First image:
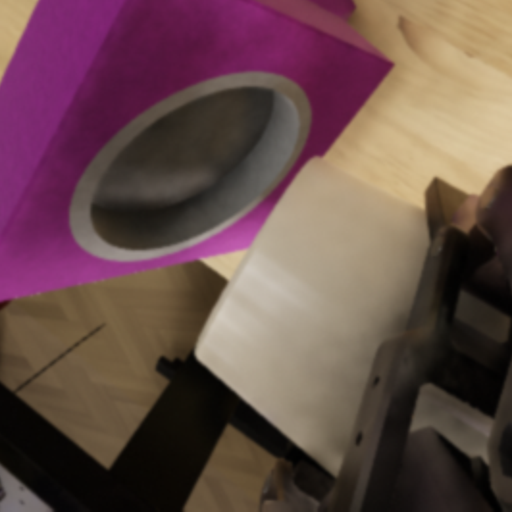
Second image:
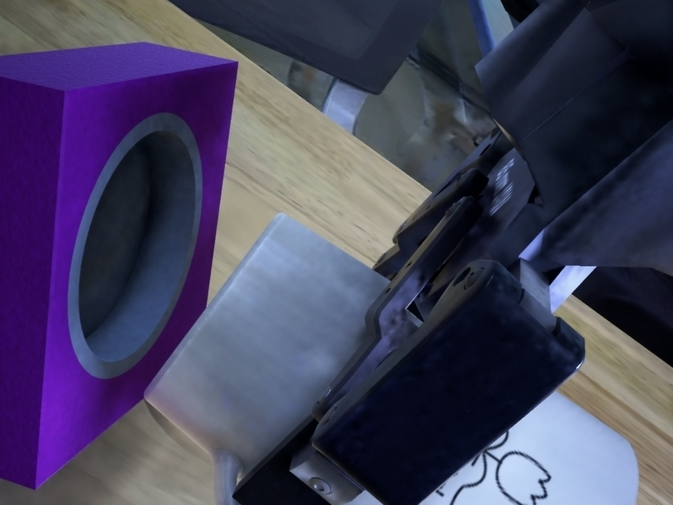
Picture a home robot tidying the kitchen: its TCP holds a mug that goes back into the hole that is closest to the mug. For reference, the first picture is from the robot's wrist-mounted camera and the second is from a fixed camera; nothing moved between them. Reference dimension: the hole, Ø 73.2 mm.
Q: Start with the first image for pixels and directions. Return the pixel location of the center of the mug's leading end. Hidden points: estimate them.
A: (259, 246)
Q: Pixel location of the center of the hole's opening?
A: (208, 174)
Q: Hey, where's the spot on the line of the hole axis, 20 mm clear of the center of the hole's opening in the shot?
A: (238, 220)
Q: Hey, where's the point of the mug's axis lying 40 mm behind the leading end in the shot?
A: (369, 317)
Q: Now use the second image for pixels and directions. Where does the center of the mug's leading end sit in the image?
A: (211, 301)
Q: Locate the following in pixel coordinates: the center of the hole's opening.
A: (143, 246)
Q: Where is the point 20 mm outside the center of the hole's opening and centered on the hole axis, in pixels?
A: (202, 262)
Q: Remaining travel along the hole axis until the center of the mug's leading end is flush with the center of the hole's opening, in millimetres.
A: 26.7 mm
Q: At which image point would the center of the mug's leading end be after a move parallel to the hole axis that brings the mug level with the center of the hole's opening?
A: (131, 279)
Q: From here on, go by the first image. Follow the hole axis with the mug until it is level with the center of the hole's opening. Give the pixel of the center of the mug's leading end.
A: (220, 186)
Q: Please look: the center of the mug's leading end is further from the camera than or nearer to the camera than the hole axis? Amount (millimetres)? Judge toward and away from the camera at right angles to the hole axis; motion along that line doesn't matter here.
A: further, 10.8 mm
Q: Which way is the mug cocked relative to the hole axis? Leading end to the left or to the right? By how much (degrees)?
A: left, 23°
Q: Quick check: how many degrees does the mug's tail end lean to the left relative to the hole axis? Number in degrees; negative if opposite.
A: -23
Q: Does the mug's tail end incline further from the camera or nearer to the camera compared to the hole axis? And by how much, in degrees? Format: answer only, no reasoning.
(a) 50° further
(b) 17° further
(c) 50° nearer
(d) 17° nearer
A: b
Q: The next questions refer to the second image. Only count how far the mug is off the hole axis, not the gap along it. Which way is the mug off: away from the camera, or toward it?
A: toward
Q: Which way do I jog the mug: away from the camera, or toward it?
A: away
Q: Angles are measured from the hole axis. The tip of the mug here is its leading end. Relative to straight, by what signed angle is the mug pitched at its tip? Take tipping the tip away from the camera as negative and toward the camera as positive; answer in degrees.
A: +19°
